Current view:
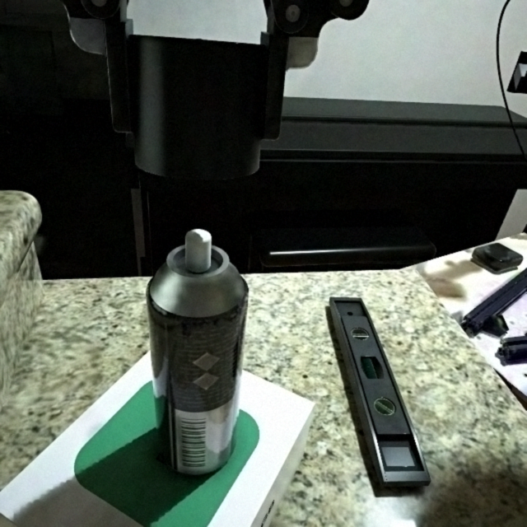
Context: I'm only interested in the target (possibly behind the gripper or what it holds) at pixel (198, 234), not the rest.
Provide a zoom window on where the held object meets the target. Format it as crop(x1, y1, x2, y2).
crop(90, 40, 320, 270)
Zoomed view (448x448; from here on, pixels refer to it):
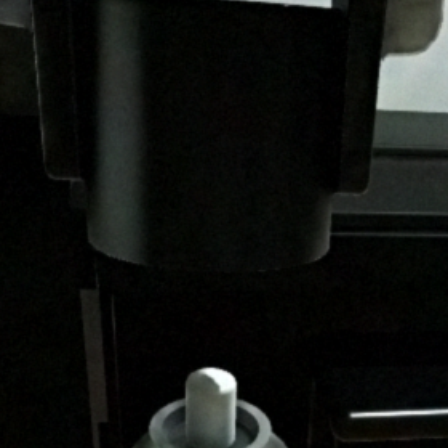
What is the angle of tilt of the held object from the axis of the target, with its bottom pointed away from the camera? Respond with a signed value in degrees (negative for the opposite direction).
-8.6
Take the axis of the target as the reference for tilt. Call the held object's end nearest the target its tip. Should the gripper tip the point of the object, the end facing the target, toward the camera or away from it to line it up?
Away from it
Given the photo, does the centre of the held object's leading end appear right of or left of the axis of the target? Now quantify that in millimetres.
0.0 mm
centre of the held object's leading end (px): (211, 240)
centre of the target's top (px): (210, 378)
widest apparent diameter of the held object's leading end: 240 px
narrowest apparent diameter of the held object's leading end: 57 px
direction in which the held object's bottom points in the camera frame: [-0.07, 0.90, 0.43]
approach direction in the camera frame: [-0.08, 0.82, 0.56]
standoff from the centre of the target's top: 34.5 mm
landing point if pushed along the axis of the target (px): (210, 377)
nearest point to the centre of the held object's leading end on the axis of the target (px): (211, 241)
